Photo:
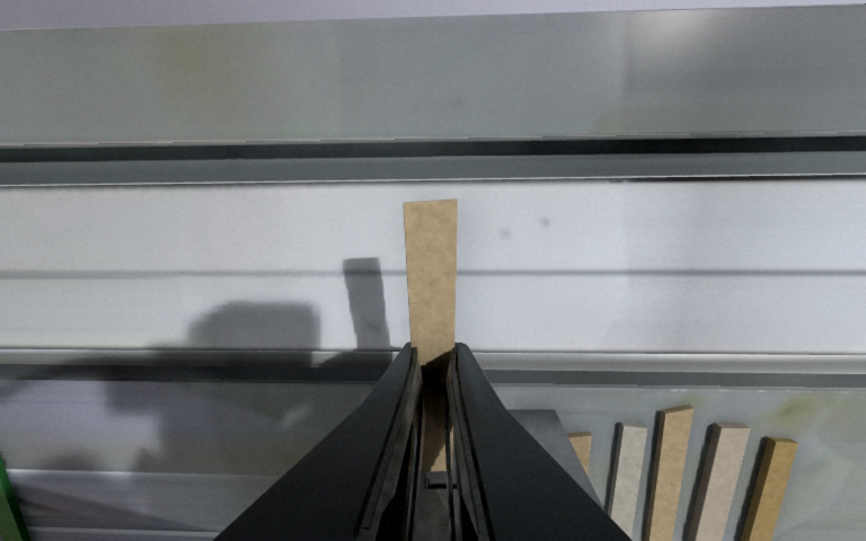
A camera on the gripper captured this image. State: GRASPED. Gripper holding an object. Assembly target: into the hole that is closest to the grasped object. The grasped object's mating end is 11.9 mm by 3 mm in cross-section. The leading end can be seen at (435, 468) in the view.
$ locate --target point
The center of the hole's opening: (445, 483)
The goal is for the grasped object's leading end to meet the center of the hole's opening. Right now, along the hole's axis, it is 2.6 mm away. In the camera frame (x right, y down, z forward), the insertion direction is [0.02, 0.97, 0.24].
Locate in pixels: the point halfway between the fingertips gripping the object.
(433, 361)
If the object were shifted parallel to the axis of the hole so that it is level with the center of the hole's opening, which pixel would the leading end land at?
(435, 474)
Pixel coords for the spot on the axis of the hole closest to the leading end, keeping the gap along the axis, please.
(445, 477)
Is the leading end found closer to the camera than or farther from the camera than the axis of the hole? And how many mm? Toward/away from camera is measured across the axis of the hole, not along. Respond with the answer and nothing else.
3.7 mm farther
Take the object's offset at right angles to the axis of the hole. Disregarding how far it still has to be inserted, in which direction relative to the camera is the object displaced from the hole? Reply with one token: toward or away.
away
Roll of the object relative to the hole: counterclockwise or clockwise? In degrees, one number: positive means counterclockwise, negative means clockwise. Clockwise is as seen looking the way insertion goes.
0
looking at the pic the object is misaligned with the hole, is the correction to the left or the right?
to the right
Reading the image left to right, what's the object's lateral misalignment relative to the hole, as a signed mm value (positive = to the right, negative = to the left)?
-3.3 mm
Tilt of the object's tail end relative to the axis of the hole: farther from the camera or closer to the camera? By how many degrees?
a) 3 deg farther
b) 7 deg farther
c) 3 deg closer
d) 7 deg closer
d
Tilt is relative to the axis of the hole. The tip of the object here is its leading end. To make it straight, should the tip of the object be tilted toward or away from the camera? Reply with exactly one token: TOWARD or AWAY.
TOWARD
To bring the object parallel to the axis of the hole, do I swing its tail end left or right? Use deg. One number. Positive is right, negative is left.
0
